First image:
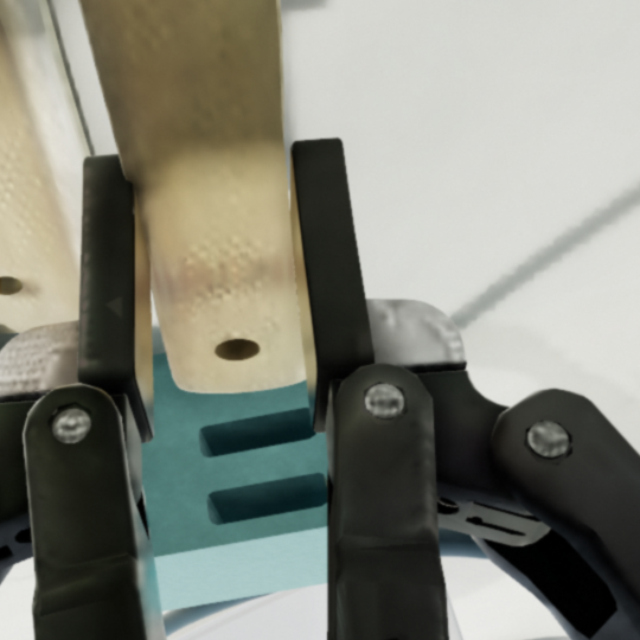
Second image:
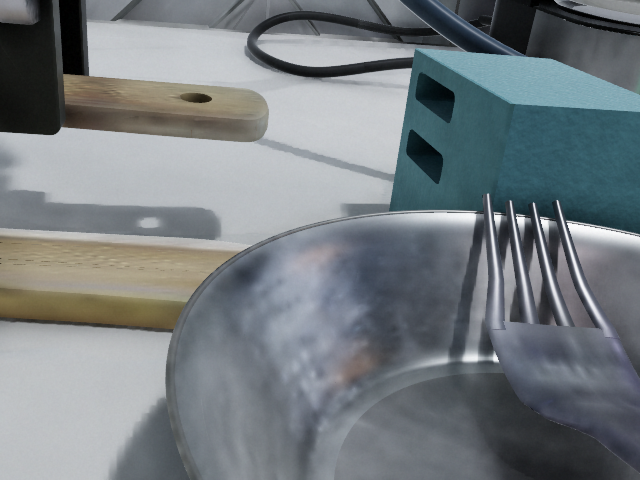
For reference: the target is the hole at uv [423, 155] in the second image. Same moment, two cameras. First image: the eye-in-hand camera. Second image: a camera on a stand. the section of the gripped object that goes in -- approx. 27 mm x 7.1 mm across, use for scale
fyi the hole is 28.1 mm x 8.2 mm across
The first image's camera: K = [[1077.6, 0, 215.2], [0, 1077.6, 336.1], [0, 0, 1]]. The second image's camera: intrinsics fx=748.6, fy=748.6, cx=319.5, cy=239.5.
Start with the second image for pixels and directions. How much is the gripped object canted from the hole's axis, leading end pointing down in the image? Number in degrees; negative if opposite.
1

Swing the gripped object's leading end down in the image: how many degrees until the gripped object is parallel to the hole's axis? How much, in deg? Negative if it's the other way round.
-1

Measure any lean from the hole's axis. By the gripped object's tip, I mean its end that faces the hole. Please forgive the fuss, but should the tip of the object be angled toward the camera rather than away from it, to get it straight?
No

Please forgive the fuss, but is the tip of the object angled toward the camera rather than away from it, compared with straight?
Yes

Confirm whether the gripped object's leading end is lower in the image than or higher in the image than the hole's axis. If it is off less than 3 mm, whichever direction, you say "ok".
Higher

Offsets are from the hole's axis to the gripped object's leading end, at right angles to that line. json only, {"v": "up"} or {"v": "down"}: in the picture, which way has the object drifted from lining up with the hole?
{"v": "up"}

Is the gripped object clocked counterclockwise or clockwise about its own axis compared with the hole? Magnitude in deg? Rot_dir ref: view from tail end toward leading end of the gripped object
4° clockwise
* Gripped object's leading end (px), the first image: [245, 379]
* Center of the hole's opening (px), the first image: [257, 432]
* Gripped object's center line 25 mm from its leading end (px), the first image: [235, 316]
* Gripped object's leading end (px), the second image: [268, 115]
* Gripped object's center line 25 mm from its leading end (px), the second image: [172, 108]
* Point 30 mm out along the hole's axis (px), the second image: [319, 150]
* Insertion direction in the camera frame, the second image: [0.97, 0.01, 0.24]
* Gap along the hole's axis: 44.4 mm
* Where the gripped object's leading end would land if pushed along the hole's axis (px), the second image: [424, 124]
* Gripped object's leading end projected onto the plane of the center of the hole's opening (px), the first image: [275, 461]

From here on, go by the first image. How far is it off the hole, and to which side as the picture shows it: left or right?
1.6 mm to the right

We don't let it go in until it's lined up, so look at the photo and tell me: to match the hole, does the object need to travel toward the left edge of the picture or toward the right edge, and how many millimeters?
Toward the left edge, 1.6 mm

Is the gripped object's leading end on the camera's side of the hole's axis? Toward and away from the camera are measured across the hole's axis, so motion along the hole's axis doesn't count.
Yes
